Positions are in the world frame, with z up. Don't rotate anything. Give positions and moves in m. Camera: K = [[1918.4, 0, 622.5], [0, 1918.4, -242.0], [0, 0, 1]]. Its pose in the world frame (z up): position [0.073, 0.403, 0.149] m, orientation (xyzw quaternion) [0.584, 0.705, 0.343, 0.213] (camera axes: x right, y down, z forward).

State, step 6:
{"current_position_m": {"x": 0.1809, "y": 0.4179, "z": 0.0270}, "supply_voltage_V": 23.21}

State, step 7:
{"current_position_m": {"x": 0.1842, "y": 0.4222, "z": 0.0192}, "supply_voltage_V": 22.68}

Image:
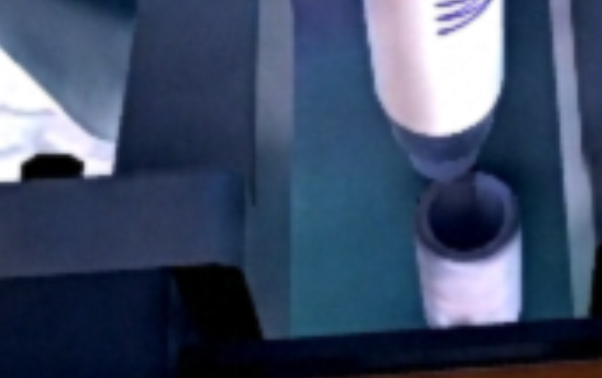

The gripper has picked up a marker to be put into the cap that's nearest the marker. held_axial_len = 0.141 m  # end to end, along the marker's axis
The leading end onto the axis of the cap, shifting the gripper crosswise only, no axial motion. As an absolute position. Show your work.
Now at {"x": 0.1842, "y": 0.4222, "z": 0.0192}
Move by {"x": -0.0005, "y": 0.0025, "z": 0.0024}
x: 0.1842 - 0.0005 = 0.1837
y: 0.4222 + 0.0025 = 0.4247
z: 0.0192 + 0.0024 = 0.0216
So: {"x": 0.1837, "y": 0.4247, "z": 0.0216}
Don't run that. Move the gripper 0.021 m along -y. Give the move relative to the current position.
{"x": 0.0000, "y": -0.0210, "z": 0.0000}
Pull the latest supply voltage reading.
22.68 V
